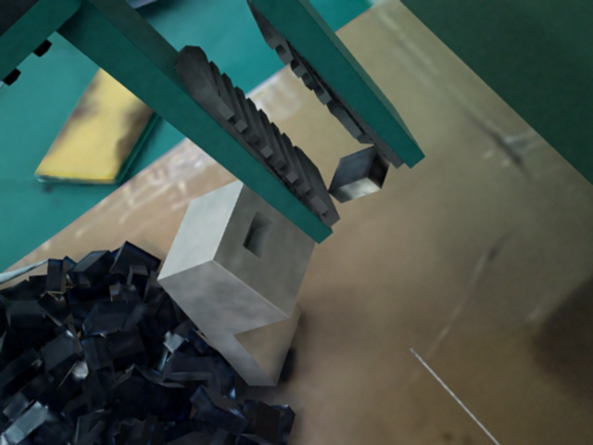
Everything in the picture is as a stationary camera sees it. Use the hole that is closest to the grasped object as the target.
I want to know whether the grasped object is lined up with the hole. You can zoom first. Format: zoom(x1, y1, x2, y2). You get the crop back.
zoom(170, 80, 440, 350)
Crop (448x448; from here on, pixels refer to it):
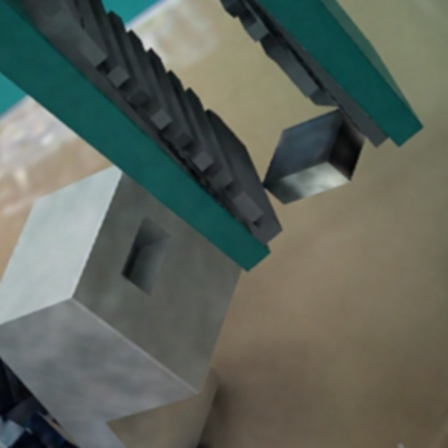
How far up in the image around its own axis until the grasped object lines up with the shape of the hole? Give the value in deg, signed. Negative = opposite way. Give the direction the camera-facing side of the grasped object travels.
-1
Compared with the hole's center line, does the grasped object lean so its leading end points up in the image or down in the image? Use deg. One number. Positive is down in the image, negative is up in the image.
-1
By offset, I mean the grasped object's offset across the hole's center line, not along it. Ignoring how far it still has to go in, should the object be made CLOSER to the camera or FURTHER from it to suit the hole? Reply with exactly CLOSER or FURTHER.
FURTHER
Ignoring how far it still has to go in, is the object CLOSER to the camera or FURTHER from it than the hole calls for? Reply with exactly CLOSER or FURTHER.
CLOSER
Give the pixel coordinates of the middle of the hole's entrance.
x=147, y=255
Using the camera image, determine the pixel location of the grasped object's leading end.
x=283, y=167
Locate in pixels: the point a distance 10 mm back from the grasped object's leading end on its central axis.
x=333, y=148
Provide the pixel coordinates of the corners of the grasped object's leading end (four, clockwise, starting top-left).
x=282, y=130, x=304, y=149, x=284, y=204, x=261, y=185
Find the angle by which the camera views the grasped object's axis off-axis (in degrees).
46°
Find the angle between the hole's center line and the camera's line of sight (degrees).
42°
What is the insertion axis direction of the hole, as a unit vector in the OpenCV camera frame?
[-0.65, 0.25, 0.72]
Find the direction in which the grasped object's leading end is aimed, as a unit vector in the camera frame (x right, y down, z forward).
[-0.66, 0.23, 0.72]
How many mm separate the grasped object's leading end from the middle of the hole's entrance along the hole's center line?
35.0 mm
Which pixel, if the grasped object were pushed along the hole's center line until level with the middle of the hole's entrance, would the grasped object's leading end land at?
x=127, y=229
